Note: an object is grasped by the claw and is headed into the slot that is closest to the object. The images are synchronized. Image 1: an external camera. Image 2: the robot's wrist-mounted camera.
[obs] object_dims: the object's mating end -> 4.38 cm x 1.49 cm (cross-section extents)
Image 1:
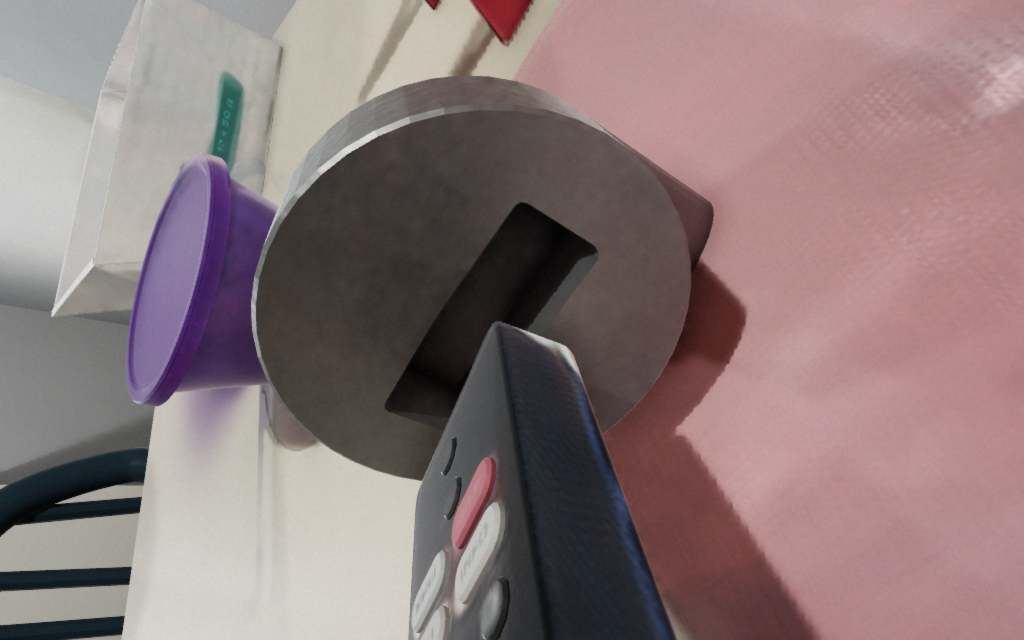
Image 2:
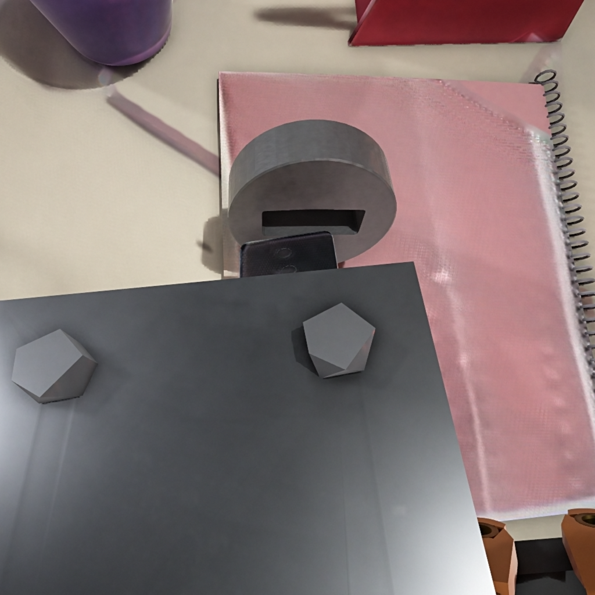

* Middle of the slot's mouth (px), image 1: (486, 332)
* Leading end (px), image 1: (487, 420)
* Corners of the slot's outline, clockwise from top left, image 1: (515, 196), (606, 248), (464, 437), (377, 408)
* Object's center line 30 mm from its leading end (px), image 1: (501, 559)
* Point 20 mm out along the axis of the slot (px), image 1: (507, 403)
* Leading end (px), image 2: (287, 245)
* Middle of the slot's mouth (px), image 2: (312, 222)
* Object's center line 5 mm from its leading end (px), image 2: (287, 253)
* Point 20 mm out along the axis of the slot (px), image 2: (316, 257)
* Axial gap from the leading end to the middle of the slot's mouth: 8 mm
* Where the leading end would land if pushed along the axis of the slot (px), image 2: (286, 231)
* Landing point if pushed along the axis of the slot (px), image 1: (480, 391)

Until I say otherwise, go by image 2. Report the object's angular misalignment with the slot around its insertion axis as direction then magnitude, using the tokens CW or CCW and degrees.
CCW 11

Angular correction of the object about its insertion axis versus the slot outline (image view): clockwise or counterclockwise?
clockwise

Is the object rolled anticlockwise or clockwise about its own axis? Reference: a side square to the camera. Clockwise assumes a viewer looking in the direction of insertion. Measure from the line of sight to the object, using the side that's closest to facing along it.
Anticlockwise

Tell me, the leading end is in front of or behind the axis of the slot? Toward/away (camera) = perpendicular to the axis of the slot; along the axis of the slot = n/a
Behind

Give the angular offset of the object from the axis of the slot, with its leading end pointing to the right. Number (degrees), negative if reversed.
-1

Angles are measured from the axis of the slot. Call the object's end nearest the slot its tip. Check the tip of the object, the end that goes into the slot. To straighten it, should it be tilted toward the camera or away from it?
Toward the camera

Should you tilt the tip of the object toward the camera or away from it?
toward

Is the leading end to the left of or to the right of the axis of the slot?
Left

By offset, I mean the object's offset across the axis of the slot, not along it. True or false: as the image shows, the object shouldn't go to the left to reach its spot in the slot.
True

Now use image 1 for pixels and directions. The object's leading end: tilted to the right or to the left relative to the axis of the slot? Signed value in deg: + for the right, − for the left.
5

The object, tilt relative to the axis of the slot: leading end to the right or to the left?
Right

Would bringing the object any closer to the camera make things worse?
No

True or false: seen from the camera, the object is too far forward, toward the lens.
False
